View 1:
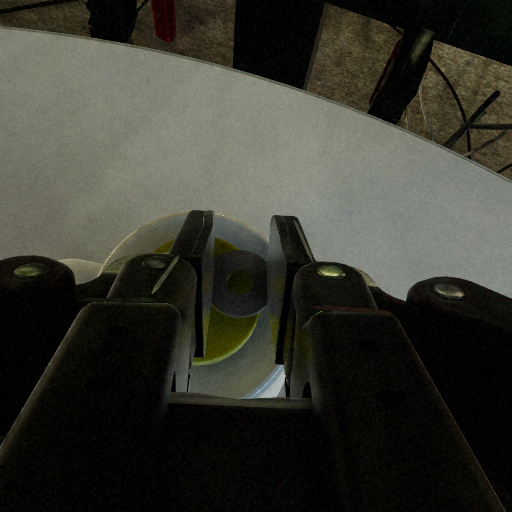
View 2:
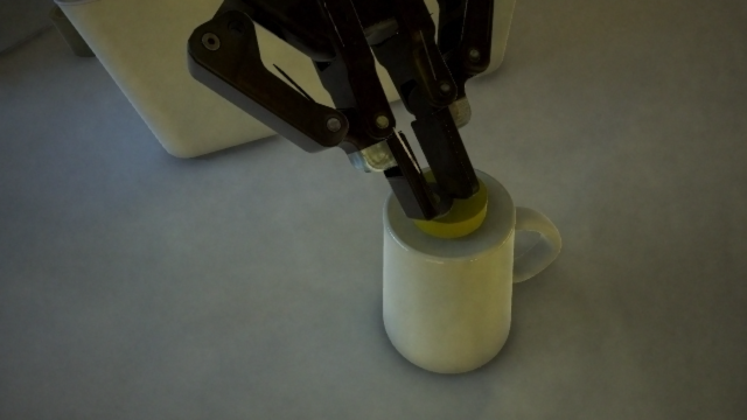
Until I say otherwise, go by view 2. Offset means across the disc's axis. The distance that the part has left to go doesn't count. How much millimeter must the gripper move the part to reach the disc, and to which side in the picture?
7.4 mm to the right
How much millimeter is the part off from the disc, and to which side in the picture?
7.4 mm to the left
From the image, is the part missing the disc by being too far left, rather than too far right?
Yes
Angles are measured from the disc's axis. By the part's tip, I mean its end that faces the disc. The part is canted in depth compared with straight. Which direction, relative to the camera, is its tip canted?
Away from the camera
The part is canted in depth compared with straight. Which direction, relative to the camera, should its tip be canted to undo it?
Toward the camera
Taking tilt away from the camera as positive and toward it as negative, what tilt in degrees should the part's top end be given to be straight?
+6°
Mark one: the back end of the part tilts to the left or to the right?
right
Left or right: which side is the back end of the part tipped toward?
Right
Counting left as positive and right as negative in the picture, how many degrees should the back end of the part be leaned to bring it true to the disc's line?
5°
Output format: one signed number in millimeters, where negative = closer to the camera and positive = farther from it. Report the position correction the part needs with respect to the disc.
9.2
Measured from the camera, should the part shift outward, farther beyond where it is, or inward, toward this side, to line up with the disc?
Outward
